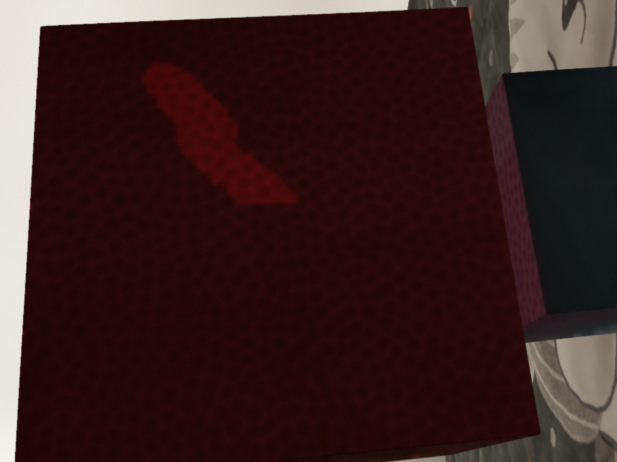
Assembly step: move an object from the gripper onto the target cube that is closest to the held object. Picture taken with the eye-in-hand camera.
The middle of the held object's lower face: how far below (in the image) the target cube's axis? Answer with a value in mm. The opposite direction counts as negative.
10.3
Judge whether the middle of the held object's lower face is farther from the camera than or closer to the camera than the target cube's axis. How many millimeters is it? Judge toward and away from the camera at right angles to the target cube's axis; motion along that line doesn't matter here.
farther, 11.9 mm
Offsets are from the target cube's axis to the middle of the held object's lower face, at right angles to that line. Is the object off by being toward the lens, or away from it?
Away from the lens, 11.9 mm.
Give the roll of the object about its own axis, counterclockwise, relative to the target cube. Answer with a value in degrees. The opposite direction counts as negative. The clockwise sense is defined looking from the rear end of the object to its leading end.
4
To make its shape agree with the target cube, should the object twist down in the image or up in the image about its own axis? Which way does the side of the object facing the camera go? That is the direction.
down
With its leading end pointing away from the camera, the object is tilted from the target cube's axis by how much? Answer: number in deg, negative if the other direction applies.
-1
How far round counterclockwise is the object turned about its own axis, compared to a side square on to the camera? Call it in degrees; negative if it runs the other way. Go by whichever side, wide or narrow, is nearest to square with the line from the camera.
16
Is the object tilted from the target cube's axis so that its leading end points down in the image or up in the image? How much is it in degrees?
down, 1°
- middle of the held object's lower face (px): (459, 266)
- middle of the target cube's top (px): (489, 226)
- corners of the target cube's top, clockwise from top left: (501, 72), (546, 316), (480, 348), (451, 166)
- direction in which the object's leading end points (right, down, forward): [0.99, -0.07, 0.08]
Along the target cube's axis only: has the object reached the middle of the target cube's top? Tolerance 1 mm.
no
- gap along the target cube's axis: 6.5 mm
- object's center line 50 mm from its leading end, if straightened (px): (284, 283)
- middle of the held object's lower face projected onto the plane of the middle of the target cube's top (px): (481, 264)
